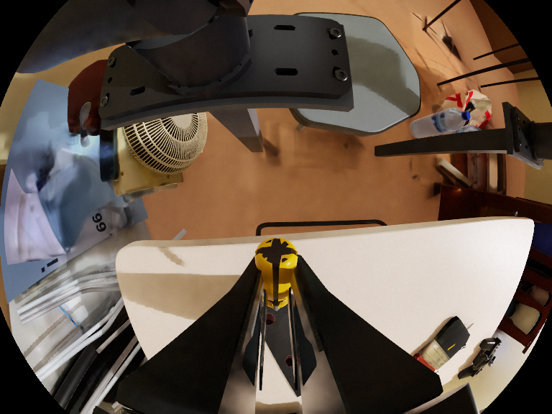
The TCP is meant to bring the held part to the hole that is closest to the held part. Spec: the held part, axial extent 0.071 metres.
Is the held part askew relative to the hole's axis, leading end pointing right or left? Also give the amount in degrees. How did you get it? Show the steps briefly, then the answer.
Leading end at (276, 308)
50 mm back along its center line: (275, 276)
If it were straight, that would be at (276, 273)
The difference has a component of 0.9 px left
At about 2.1 px/mm, that's 0.9 / 2.1 = 0.4 mm
Its back end leans asin(0.4 / 50) = 0° that way
Answer: 0 degrees

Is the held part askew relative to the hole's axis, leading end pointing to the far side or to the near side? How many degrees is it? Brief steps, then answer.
Leading end at (276, 308)
50 mm back along its center line: (275, 276)
If it were straight, that would be at (276, 273)
The difference has a component of 3.0 px to the near side
At about 1.78 px/mm, that's 3.0 / 1.78 = 1.7 mm
Its back end leans asin(1.7 / 50) = 2° that way, so its leading end points to the far side
Answer: far side, 2 degrees

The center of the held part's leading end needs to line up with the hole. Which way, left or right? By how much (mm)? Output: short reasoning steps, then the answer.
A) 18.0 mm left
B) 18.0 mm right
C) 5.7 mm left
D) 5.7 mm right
Leading end at (276, 308), hole at (268, 319)
Gap along the axis ≈ 7.4 mm
Pushed straight in, it lands at (276, 312)
Its miss has a component of 8.1 px right
Scale that way ≈ 1.41 px/mm
Offset = 8.1 / 1.41 = 5.7 mm
Answer: C

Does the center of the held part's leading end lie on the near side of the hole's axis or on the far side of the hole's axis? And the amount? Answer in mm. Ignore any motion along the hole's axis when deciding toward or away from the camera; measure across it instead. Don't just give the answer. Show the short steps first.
Leading end at (276, 308), hole at (268, 319)
Gap along the axis ≈ 7.4 mm
Pushed straight in, it lands at (276, 312)
Its miss has a component of 6.7 px to the far side
Scale that way ≈ 1.28 px/mm
Offset = 6.7 / 1.28 = 5.2 mm
Answer: far side, 5.2 mm
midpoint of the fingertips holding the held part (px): (275, 265)
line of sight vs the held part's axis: 18 degrees
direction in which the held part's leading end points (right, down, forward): [0.00, 0.73, 0.68]
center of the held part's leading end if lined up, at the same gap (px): (267, 316)
